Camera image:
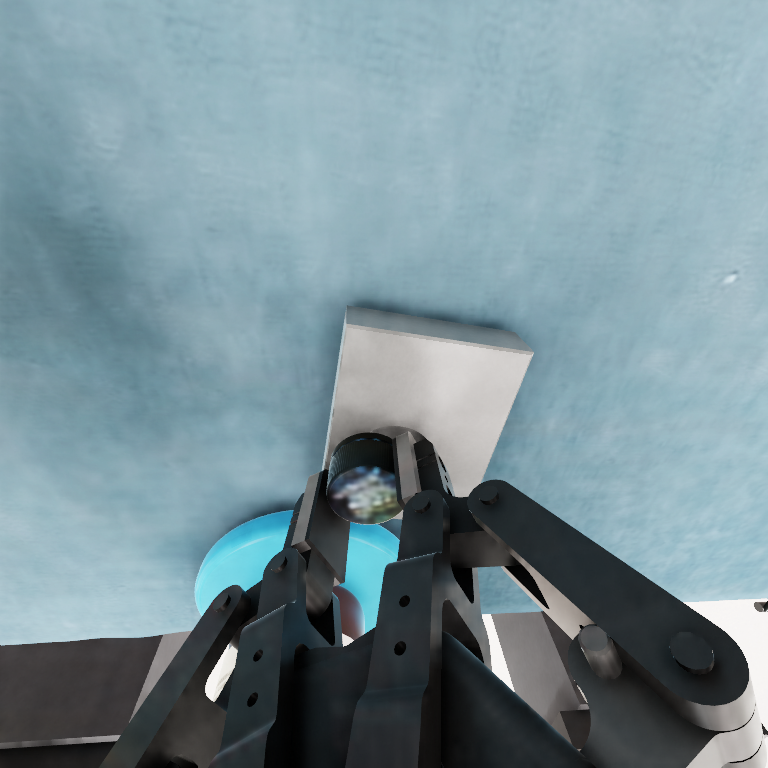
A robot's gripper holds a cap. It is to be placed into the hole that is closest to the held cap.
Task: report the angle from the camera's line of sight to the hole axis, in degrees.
41°

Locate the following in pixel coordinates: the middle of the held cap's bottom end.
[368, 462]

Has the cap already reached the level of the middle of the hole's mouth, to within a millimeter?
Yes

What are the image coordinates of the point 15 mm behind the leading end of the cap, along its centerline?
[369, 489]

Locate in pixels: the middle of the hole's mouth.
[392, 459]
